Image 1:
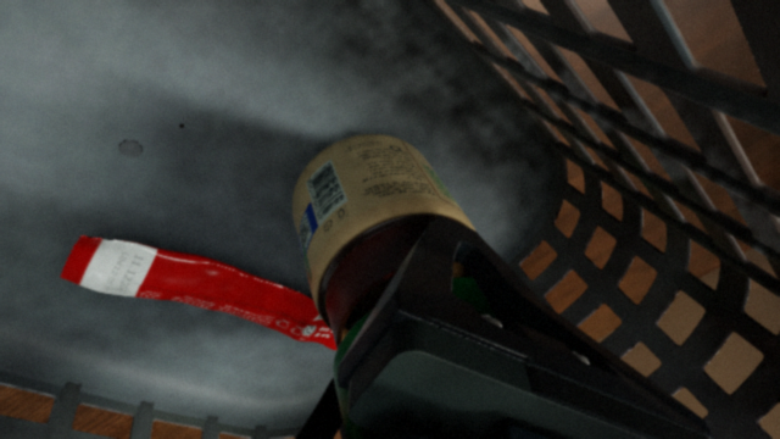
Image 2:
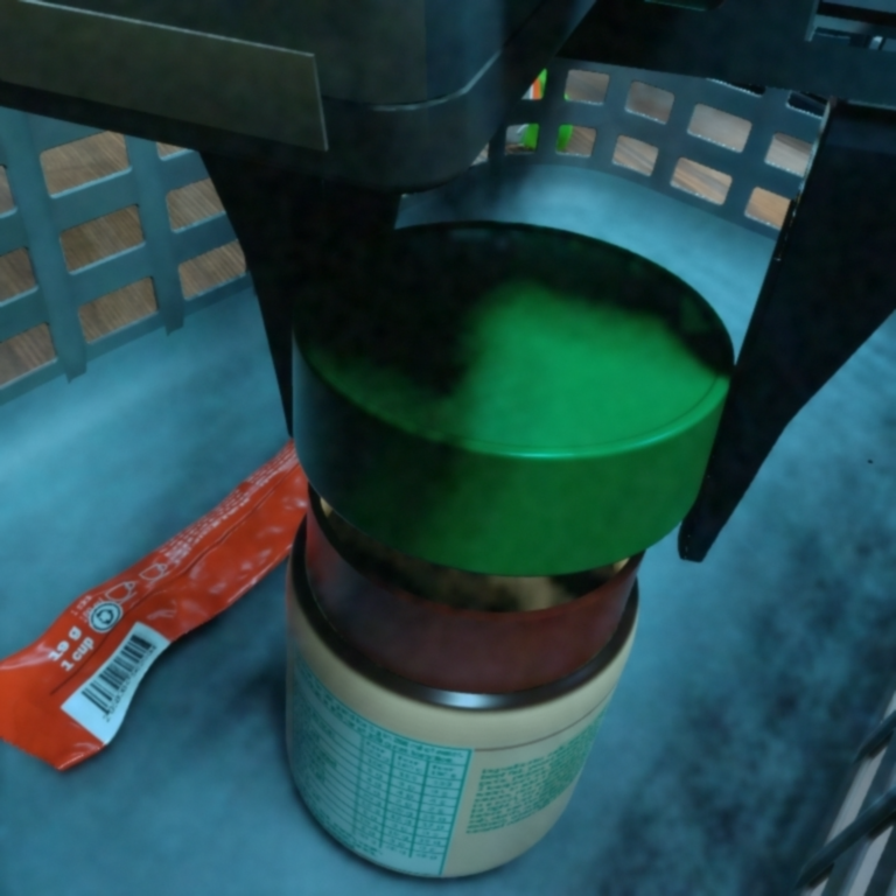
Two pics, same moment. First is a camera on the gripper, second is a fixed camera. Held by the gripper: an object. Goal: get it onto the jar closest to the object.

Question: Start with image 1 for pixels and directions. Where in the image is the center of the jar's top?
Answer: x=422, y=325
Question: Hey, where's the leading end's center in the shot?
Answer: x=435, y=352
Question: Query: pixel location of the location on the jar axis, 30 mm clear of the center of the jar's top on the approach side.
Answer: x=457, y=401
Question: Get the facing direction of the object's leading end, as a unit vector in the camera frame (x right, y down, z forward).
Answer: [-0.24, -0.61, 0.76]
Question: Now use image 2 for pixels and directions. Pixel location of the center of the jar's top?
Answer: x=482, y=481
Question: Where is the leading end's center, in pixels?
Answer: x=498, y=427
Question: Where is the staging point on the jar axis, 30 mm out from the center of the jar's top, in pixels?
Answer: x=509, y=337
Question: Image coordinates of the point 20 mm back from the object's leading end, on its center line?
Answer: x=513, y=321
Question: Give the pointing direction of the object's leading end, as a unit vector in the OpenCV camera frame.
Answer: [-0.07, 0.77, 0.63]
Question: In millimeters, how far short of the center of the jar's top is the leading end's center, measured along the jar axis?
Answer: 12.3 mm
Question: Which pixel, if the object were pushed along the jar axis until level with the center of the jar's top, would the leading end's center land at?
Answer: x=488, y=482
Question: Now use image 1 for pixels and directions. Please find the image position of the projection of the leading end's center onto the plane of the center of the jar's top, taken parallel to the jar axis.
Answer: x=422, y=323
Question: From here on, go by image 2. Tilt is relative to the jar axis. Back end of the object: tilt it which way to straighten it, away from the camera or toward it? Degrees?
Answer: Toward the camera, 2°
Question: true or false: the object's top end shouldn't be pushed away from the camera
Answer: true
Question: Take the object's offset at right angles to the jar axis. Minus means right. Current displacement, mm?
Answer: -1.0 mm
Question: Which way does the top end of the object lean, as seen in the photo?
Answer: Left
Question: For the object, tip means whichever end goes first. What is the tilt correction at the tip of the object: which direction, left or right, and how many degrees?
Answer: Left, 2°
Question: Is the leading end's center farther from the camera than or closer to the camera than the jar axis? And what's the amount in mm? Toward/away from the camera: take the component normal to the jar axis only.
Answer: farther, 0.2 mm
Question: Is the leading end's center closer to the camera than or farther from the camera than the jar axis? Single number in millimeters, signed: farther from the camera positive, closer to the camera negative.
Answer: 0.2
